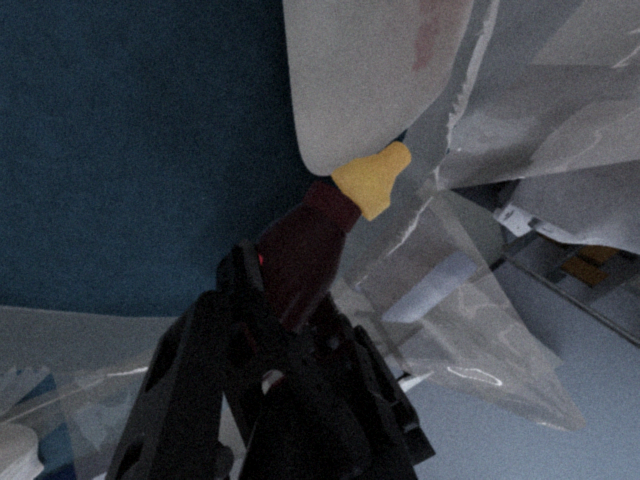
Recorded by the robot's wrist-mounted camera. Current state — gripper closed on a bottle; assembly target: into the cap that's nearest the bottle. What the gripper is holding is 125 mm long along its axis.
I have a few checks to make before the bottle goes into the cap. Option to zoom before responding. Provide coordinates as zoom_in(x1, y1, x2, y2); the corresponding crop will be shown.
zoom_in(160, 80, 440, 360)
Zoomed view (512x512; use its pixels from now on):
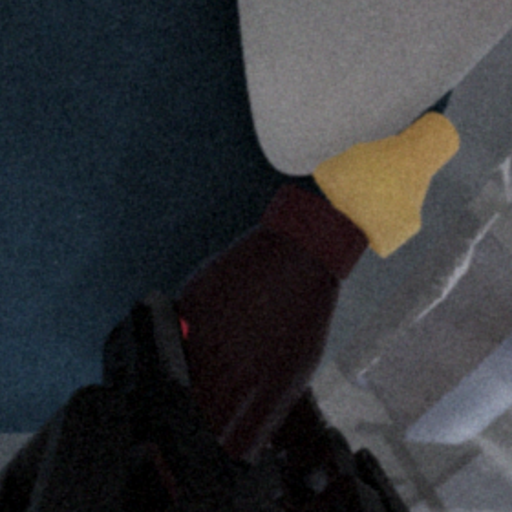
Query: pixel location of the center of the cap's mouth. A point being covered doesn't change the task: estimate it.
x=347, y=214
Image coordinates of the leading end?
x=325, y=215
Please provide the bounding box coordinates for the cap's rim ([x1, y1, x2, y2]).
[313, 173, 381, 253]
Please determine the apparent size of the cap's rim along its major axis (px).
105 px
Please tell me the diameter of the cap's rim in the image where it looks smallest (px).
11 px
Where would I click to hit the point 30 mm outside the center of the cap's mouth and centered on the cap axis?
x=286, y=266
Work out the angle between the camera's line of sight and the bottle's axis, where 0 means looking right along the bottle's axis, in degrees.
78°
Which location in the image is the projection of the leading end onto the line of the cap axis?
x=333, y=226
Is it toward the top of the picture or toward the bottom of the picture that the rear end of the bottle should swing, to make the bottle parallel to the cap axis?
Up
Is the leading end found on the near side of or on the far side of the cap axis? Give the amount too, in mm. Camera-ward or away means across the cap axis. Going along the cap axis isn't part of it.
Unclear from this view: probably between 14 mm to the near side and 13 mm to the far side. I'd look again from closer, or from another side.
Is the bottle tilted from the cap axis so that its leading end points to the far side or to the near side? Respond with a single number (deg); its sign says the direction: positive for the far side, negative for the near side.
9
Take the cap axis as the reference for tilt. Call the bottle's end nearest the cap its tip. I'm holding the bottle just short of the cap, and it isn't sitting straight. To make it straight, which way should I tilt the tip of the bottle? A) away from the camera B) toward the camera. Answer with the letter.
B
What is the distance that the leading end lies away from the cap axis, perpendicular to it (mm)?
8 mm
